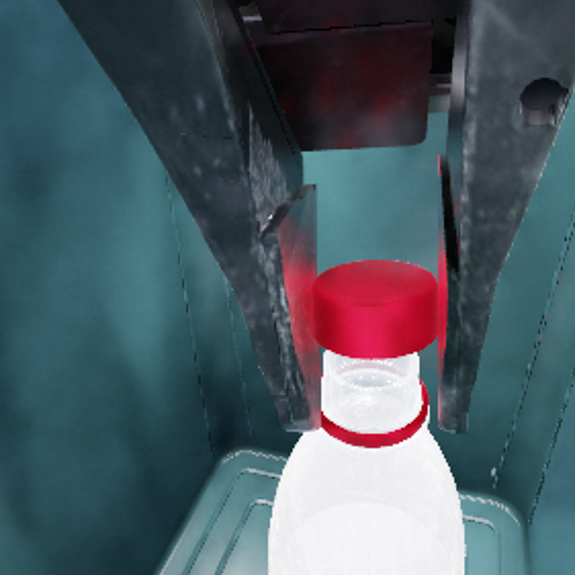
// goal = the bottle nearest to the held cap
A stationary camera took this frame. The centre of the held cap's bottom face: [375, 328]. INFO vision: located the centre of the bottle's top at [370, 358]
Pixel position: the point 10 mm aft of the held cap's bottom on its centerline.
[374, 292]
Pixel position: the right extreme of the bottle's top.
[419, 359]
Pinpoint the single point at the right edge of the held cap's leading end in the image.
[438, 327]
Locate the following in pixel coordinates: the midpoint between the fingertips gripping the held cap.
[374, 426]
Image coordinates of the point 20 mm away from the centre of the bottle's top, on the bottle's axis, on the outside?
[372, 292]
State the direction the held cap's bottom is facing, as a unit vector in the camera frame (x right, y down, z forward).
[0.06, 0.93, 0.37]
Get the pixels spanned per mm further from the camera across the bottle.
2.5
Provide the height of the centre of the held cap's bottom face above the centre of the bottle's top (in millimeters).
7.7 mm
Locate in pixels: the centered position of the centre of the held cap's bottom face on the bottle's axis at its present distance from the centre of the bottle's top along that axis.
[371, 334]
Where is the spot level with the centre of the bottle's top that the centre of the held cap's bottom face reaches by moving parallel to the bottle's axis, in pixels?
[374, 351]
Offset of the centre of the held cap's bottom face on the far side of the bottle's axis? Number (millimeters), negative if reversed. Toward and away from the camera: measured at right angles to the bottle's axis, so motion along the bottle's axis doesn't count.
+2.5
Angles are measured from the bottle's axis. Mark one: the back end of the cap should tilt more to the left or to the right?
right
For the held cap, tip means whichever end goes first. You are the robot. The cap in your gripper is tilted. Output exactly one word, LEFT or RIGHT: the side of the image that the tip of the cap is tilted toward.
RIGHT
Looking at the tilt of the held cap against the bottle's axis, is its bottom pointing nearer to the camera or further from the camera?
nearer
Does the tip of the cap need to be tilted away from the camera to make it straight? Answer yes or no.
yes
